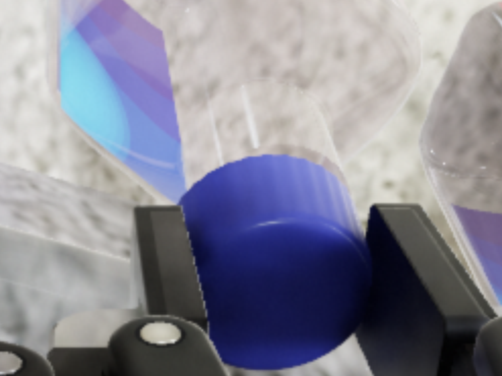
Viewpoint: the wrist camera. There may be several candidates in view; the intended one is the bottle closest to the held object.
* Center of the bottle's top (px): x=270, y=214
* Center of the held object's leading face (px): x=261, y=237
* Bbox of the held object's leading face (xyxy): [166, 154, 358, 312]
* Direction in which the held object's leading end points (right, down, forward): [0.00, -0.64, 0.77]
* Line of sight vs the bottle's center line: 35°
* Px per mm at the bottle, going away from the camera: 5.1
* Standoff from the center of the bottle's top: 2.8 mm
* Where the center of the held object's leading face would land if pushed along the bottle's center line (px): x=258, y=228
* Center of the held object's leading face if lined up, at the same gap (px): x=273, y=223
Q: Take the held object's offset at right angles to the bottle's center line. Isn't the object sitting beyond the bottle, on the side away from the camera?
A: Yes
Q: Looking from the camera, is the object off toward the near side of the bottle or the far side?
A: Far side
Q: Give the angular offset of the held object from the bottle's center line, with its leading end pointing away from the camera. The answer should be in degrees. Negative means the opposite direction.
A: 0
